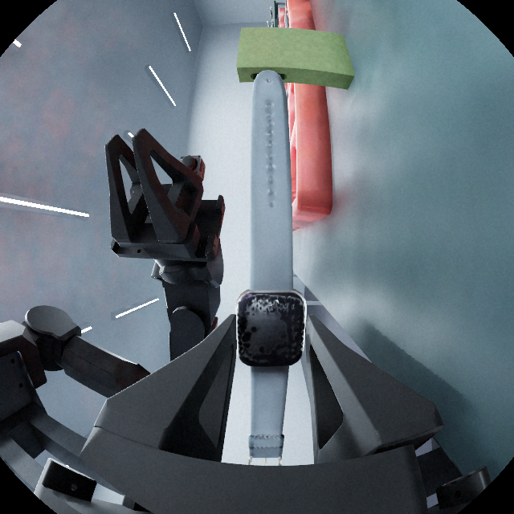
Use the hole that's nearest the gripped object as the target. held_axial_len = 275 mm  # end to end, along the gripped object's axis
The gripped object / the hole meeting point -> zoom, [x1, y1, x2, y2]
[200, 40, 350, 190]
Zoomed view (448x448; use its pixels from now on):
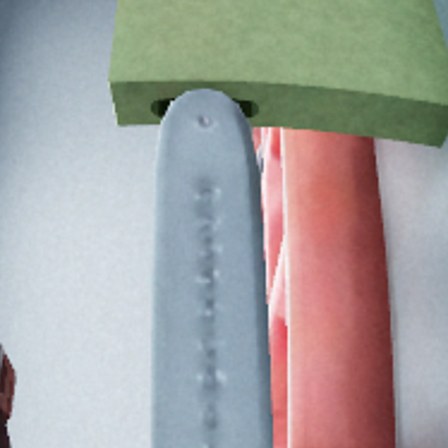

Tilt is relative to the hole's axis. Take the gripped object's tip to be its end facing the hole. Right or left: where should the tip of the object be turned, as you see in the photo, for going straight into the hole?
right

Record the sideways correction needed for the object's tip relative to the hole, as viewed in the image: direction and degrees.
Right, 2°

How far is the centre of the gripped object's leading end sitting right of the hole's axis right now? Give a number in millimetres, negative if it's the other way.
-0.2

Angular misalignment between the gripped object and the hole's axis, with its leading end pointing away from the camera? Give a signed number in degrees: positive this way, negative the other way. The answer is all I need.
1

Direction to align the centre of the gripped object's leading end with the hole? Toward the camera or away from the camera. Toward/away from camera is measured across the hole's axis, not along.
Away

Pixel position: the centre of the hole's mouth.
(204, 107)

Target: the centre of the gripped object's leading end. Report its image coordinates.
(204, 91)

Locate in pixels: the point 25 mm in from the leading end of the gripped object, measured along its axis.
(206, 175)

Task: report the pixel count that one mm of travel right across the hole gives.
4.4

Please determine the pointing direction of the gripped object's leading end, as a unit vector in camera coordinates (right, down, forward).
[0.00, -1.00, -0.03]

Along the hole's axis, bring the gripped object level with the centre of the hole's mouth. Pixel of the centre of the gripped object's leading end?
(204, 75)

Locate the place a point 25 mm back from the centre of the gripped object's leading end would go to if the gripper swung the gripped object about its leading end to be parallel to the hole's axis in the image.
(203, 176)
